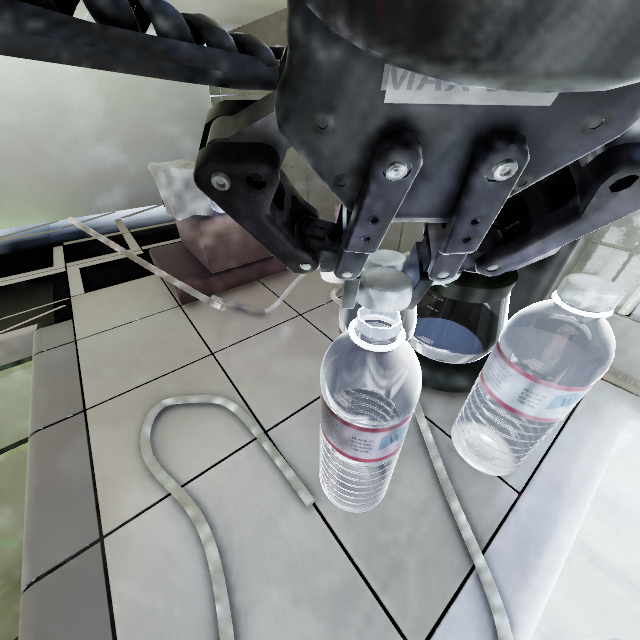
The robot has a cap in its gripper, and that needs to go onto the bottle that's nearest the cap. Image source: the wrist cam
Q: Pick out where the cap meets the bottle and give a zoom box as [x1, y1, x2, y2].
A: [330, 260, 430, 360]
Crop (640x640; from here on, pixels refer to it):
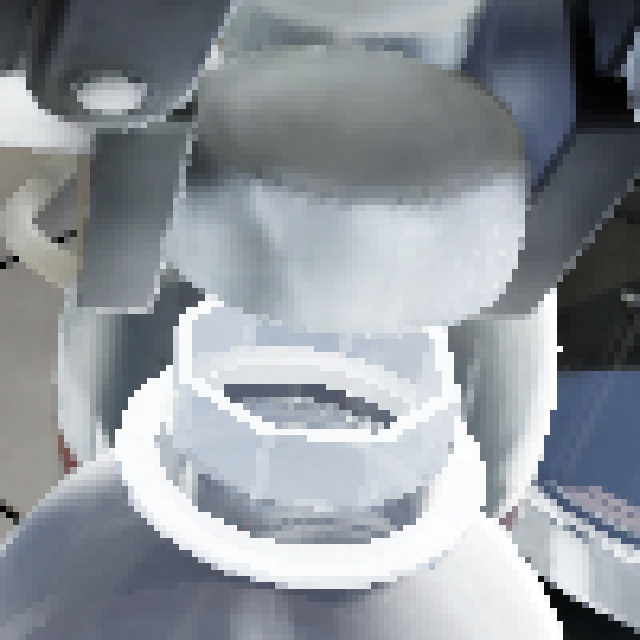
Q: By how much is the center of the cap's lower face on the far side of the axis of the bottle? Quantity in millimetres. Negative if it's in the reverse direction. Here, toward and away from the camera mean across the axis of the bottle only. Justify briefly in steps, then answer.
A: Bottom at (331, 238), bottle at (314, 353)
Gap along the axis ≈ 7.1 mm
Pushed straight on, it lands at (320, 306)
Its miss has a component of 47.3 px further from the camera
Scale that way ≈ 6.68 px/mm
Offset = 47.3 / 6.68 = 7.1 mm
Answer: 7.1
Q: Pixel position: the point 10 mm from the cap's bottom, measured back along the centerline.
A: (348, 132)
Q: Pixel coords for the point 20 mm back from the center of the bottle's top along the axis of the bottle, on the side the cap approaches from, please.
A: (349, 145)
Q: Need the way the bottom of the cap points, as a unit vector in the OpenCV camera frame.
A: [0.00, 0.81, 0.59]
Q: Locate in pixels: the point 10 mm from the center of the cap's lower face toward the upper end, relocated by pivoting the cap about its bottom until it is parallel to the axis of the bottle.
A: (348, 134)
